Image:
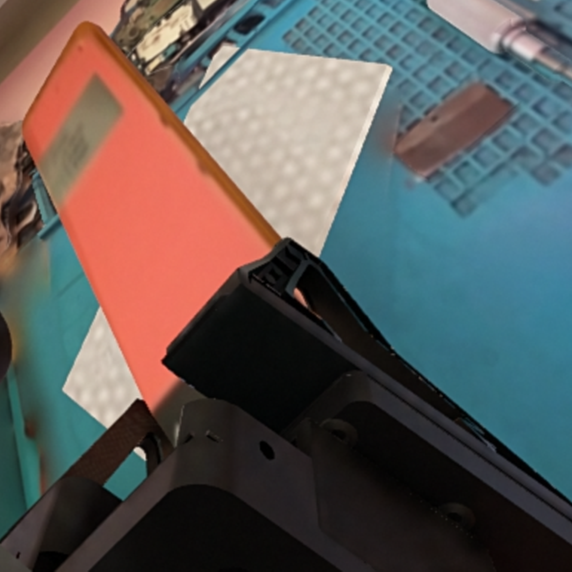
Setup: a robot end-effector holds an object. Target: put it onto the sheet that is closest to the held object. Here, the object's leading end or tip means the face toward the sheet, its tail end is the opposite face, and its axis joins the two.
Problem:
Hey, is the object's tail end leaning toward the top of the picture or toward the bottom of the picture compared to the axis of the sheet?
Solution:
down
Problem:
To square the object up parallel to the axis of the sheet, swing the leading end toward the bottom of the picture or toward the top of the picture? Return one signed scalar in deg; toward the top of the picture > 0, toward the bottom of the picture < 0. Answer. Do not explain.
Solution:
-15.6
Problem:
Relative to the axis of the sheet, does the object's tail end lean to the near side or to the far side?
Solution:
near side
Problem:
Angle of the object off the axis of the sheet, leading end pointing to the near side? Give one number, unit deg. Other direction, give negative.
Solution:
-4.6
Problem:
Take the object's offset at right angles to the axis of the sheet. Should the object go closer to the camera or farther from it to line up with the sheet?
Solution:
Farther
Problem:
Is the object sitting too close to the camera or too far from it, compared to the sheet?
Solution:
Too close
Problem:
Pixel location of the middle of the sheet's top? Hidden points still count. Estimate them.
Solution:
(215, 232)
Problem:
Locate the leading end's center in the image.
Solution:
(138, 212)
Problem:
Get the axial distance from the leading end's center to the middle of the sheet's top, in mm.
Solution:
53
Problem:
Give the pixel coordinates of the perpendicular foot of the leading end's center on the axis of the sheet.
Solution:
(135, 184)
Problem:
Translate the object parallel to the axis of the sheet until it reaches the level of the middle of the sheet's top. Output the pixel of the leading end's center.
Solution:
(219, 257)
